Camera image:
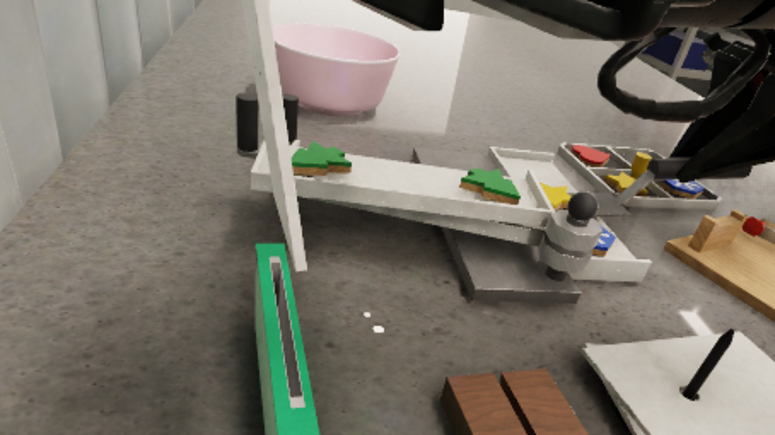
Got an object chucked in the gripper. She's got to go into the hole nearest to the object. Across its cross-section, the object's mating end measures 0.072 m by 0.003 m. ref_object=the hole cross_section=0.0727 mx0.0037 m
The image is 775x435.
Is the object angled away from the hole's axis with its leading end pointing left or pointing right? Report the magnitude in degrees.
right, 11°
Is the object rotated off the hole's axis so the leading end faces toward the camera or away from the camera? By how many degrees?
toward, 11°
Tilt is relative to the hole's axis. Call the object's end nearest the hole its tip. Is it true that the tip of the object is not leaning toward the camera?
No
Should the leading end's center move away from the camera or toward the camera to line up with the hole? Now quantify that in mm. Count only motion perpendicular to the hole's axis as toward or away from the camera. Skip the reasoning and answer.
0.0 mm
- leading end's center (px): [287, 227]
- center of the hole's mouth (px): [284, 320]
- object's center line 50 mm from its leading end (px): [260, 50]
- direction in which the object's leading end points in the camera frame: [0.04, 0.88, 0.47]
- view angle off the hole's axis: 50°
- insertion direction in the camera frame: [-0.17, 0.78, 0.60]
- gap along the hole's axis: 37.8 mm
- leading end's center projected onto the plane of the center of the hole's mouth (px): [283, 320]
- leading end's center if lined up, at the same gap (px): [288, 227]
